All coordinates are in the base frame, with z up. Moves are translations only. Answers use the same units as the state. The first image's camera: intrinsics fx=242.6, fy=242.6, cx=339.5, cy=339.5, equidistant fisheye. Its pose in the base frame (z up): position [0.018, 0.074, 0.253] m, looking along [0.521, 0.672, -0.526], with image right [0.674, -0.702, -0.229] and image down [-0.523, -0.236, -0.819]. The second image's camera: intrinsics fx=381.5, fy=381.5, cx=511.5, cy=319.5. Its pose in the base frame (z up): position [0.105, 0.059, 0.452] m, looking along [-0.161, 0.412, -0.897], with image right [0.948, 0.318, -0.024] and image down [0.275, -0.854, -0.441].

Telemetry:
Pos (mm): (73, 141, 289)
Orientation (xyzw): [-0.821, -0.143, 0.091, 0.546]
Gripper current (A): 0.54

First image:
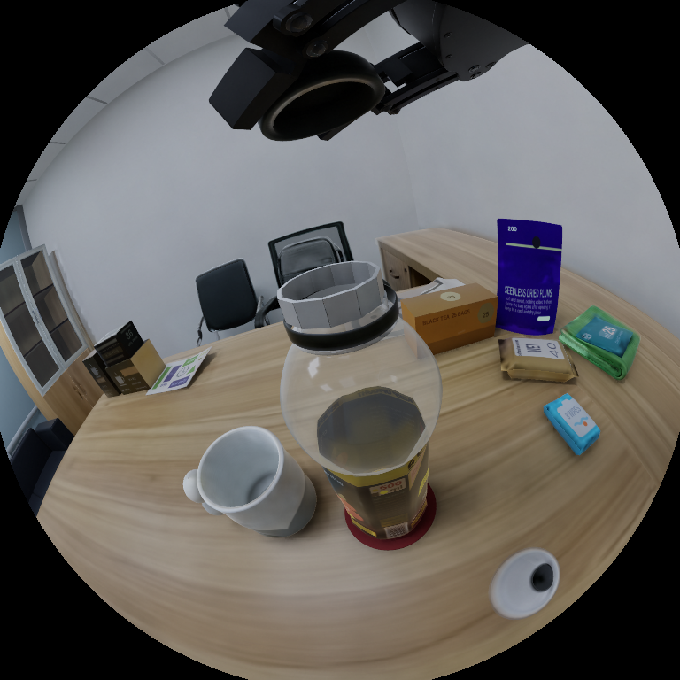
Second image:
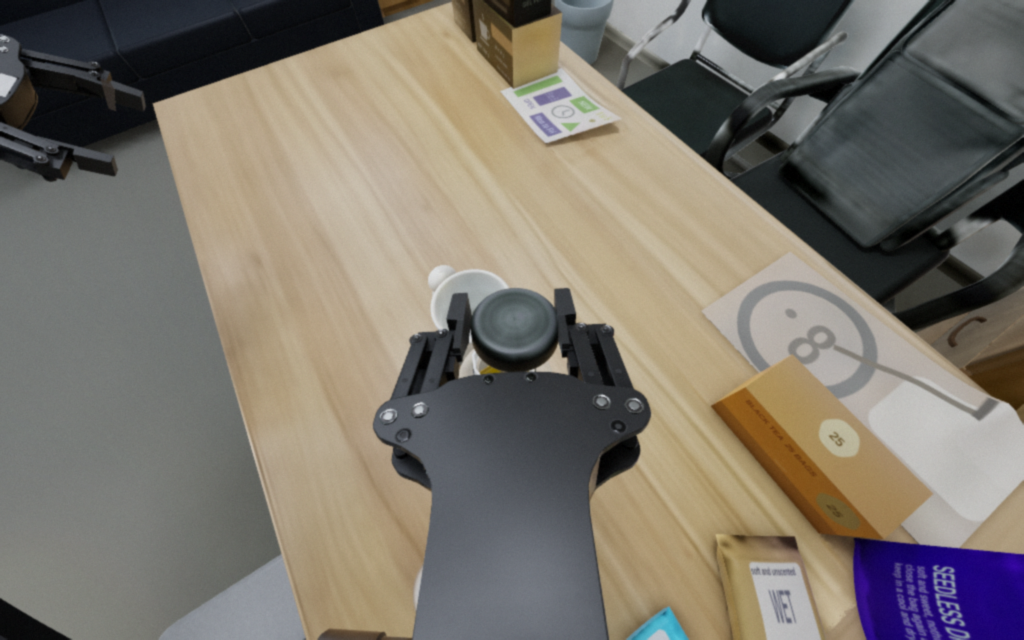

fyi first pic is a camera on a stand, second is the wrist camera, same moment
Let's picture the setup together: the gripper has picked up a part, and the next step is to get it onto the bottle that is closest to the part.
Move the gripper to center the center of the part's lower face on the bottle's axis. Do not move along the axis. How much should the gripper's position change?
(-12, 6, 0)
